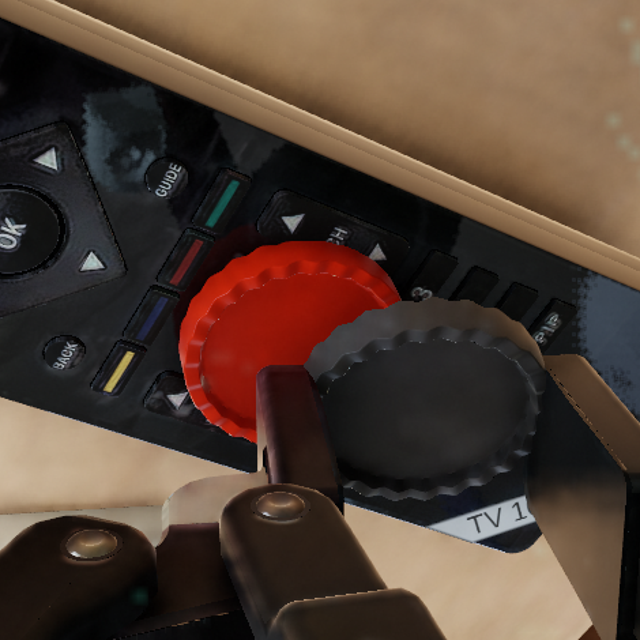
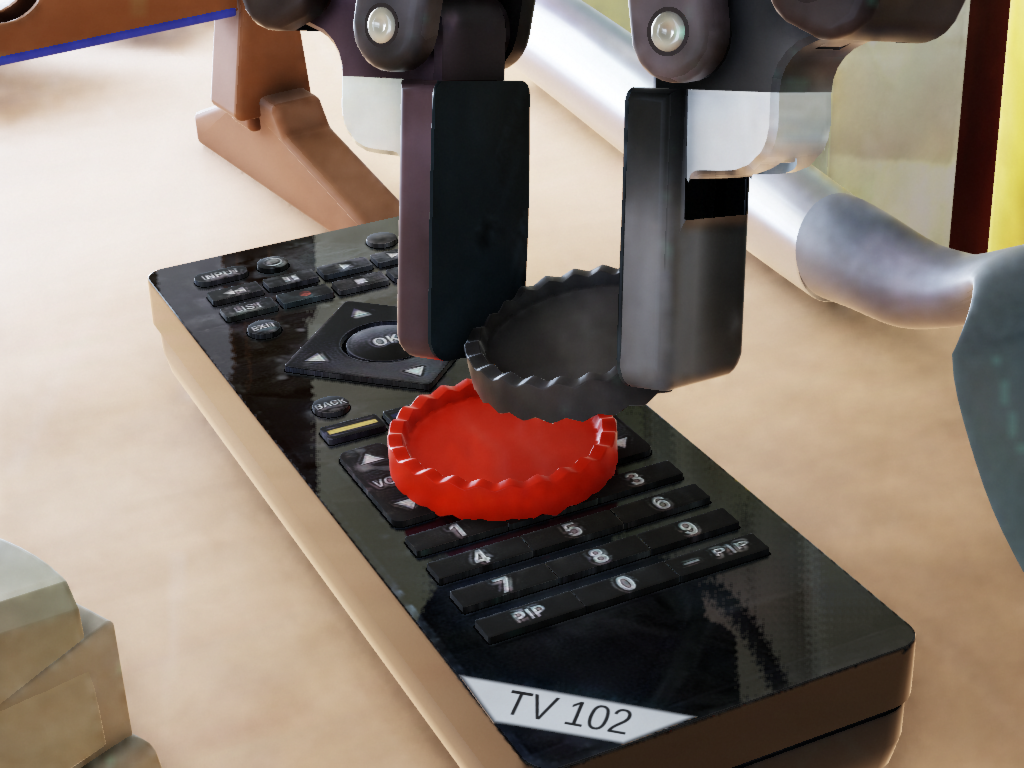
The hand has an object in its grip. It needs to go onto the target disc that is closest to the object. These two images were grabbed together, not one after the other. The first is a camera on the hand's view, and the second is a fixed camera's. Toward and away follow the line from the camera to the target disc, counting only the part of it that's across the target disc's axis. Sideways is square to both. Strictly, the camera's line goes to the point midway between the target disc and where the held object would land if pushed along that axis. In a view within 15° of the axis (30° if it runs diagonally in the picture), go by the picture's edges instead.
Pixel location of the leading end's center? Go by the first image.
[417, 385]
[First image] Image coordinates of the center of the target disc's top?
[299, 359]
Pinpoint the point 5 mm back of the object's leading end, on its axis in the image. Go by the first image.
[423, 414]
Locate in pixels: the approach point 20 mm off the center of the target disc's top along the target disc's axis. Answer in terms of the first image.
[333, 455]
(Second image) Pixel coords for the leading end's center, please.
[590, 360]
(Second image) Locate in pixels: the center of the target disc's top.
[501, 426]
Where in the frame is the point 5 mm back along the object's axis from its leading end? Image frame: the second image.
[583, 329]
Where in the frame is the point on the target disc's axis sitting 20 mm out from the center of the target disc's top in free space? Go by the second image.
[495, 300]
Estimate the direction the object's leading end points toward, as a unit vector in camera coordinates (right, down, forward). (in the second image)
[0.21, 0.85, 0.48]
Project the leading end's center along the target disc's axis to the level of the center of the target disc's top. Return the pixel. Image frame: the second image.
[592, 439]
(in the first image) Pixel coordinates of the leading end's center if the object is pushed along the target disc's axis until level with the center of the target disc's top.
[391, 329]
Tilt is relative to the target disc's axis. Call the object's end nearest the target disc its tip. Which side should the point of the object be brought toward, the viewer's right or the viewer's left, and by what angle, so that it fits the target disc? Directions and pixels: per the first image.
The viewer's left, 9°
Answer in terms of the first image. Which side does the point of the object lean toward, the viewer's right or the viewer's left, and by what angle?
The viewer's right, 9°
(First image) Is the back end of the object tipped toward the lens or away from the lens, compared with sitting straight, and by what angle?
Away from the lens, 4°
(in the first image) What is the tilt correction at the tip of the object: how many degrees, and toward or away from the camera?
4° away from the camera
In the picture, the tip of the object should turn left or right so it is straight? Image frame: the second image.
left
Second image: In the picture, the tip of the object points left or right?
right
